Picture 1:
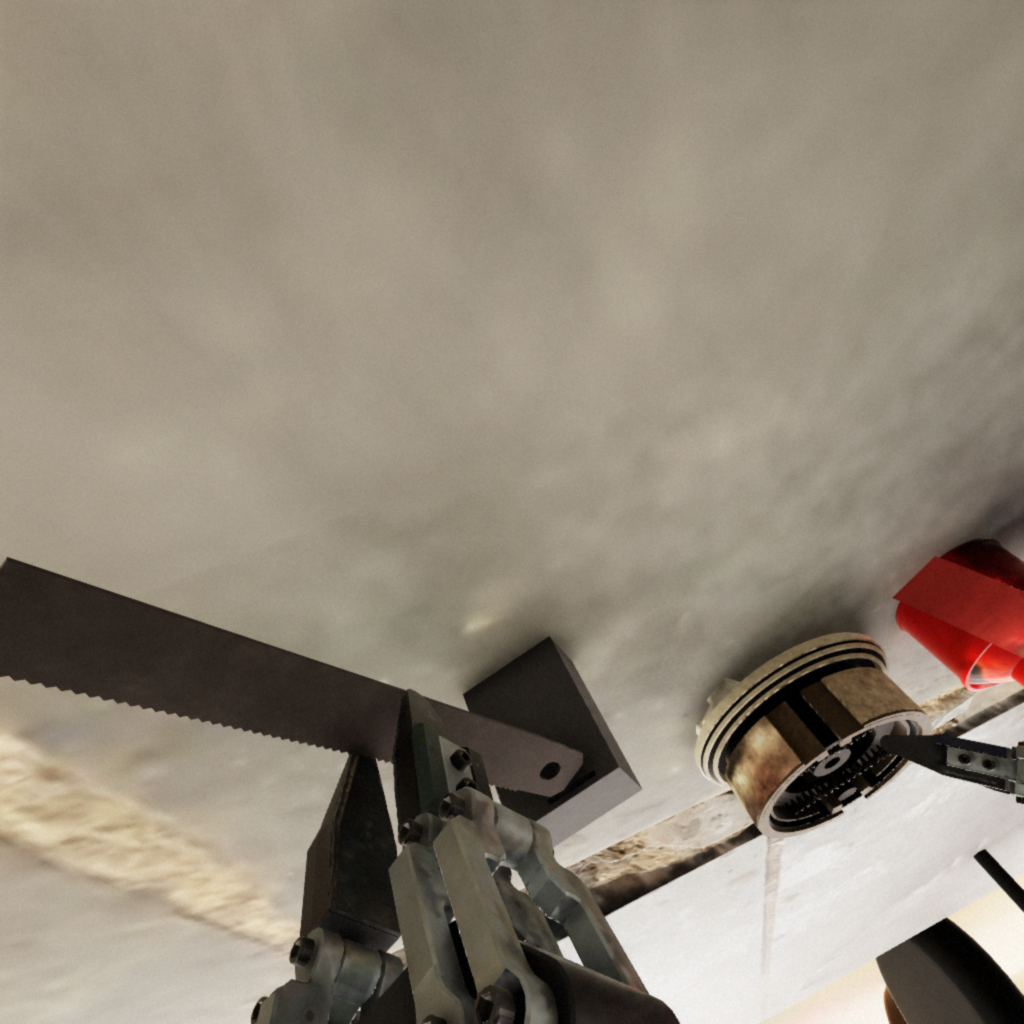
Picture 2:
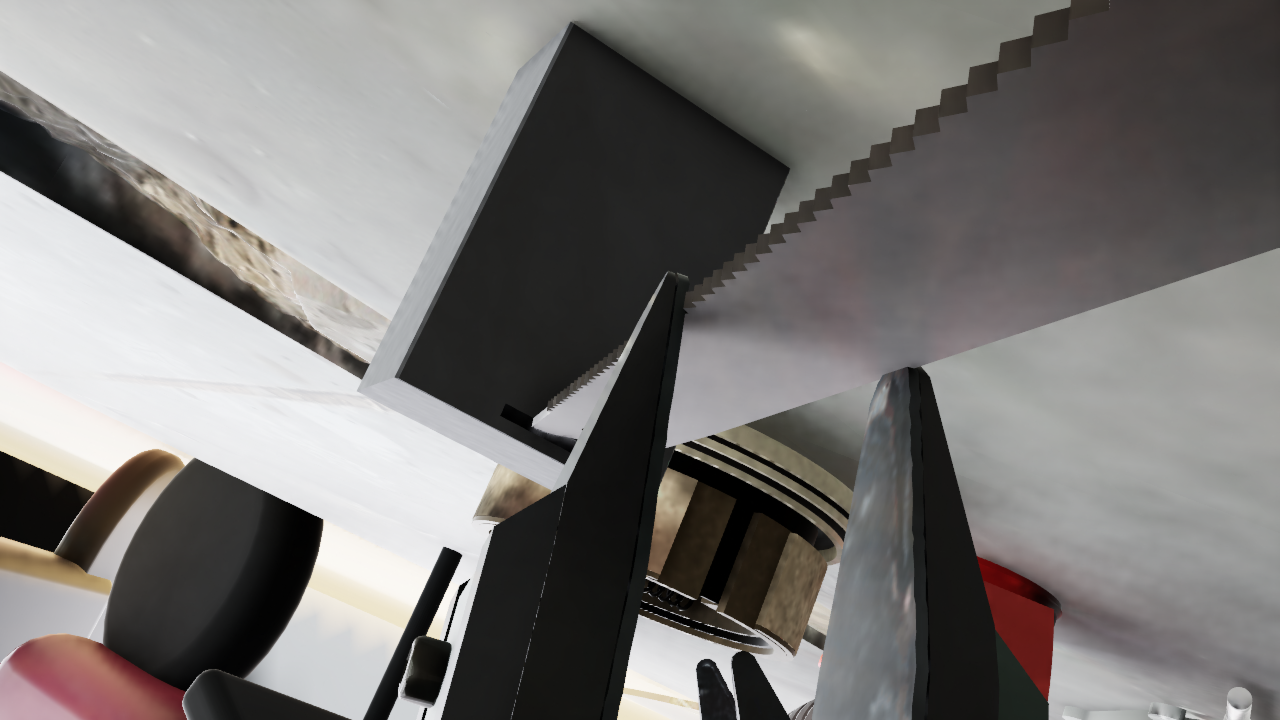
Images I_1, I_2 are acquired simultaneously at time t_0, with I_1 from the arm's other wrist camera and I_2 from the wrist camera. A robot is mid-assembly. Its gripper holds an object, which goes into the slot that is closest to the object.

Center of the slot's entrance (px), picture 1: (571,787)
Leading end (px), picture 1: (571,775)
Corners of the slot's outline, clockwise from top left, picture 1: (546,800), (593,769), (596,774), (548,806)
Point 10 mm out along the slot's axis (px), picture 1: (561,780)
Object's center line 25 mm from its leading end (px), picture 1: (538,766)
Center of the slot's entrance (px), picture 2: (559,439)
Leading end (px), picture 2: (589,437)
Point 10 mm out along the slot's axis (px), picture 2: (580,436)
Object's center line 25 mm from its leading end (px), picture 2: (617,423)
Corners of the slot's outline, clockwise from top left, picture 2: (505,403), (616,462), (611,474), (500,415)
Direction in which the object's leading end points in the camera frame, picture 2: [-0.23, 0.15, 0.96]
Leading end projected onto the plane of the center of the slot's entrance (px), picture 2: (579,438)
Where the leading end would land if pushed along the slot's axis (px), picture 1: (576,779)

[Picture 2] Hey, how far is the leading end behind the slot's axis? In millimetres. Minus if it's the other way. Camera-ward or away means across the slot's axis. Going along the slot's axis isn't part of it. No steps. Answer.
4

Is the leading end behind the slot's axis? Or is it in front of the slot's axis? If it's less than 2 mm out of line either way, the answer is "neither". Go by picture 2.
Behind

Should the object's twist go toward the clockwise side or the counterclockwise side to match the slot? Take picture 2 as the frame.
clockwise

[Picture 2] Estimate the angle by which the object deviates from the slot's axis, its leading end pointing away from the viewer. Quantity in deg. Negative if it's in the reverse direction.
12

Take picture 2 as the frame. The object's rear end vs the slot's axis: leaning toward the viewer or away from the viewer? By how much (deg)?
Toward, 12°

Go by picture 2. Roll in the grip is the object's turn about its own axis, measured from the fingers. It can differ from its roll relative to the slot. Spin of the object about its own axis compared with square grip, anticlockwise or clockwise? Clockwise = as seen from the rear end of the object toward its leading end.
Anticlockwise

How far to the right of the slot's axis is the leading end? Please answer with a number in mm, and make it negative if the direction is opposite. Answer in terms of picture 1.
3

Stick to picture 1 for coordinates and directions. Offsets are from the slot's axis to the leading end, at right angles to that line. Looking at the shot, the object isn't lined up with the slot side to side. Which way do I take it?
Left
